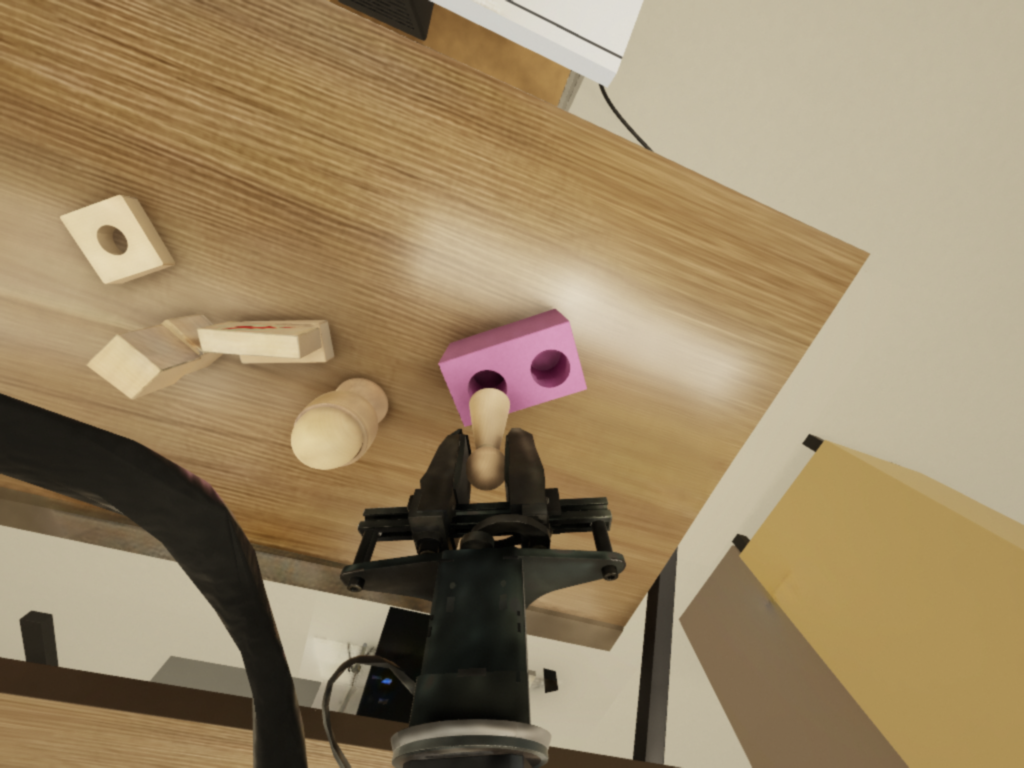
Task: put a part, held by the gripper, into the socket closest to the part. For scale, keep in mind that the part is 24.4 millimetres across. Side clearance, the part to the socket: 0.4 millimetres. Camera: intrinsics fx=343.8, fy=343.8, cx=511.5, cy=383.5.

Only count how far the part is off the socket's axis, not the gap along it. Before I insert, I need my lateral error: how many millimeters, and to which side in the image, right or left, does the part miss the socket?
2.1 mm, right
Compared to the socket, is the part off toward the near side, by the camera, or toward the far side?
Toward the far side, 3.7 mm.
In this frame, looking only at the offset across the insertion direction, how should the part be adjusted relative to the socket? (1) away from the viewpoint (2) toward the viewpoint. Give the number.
2
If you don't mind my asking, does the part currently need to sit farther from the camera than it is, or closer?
closer
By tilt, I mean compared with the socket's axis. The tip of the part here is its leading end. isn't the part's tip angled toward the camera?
yes
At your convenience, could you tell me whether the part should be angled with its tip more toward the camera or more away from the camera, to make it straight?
Away
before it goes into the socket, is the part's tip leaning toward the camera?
yes
